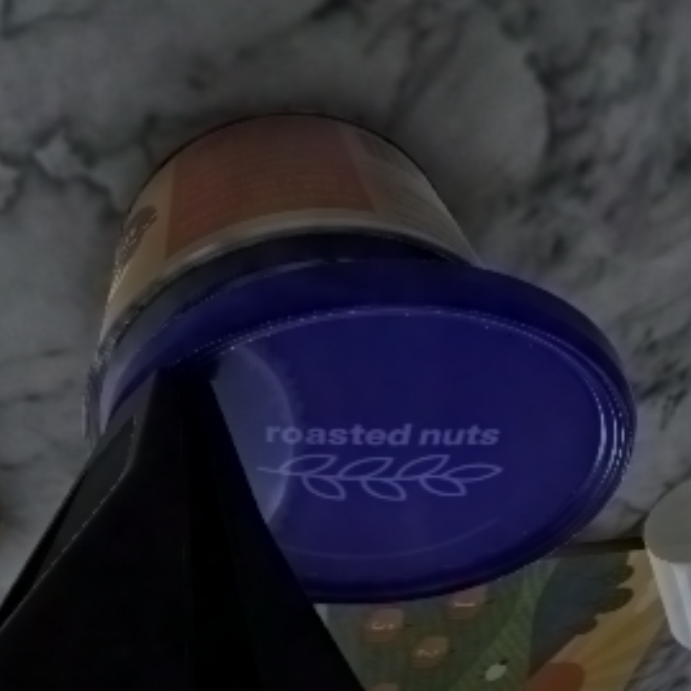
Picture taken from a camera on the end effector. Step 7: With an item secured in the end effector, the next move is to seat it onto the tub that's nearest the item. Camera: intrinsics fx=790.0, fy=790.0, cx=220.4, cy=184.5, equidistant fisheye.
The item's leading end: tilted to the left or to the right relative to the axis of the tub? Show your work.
Leading end at (371,457)
10 mm back along its center line: (374,507)
If it were straight, that would be at (382,499)
The difference has a component of 9.3 px to the left
At about 6.38 px/mm, that's 9.3 / 6.38 = 1.5 mm
Its back end leans asin(1.5 / 10) = 9° that way, so its leading end points to the right
=> Right

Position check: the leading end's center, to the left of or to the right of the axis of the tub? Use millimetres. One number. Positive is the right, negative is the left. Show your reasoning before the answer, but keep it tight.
Leading end at (371,457), tub at (315,435)
Gap along the axis ≈ 13.0 mm
Pushed straight on, it lands at (359,409)
Its miss has a component of 47.7 px to the right
Scale that way ≈ 5.55 px/mm
Offset = 47.7 / 5.55 = 8.6 mm
=> 8.6

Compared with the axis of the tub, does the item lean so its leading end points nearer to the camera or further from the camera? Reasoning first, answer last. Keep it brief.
If it were straight, the item would be seen about 44° from end-on
It's seen about 54° from end-on
Its back end leans 54 - 44 = 10° further from the camera, so its leading end points nearer to the camera
=> Nearer

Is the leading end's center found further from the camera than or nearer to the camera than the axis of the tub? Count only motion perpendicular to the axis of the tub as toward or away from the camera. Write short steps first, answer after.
Leading end at (371,457), tub at (315,435)
Gap along the axis ≈ 13.0 mm
Pushed straight on, it lands at (359,409)
Its miss has a component of 15.1 px nearer to the camera
Scale that way ≈ 4.13 px/mm
Offset = 15.1 / 4.13 = 3.7 mm
=> Nearer

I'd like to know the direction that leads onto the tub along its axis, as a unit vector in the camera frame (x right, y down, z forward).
[-0.02, -0.38, 0.92]

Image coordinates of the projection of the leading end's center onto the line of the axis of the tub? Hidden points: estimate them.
(324,484)

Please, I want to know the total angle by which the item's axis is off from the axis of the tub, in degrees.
13
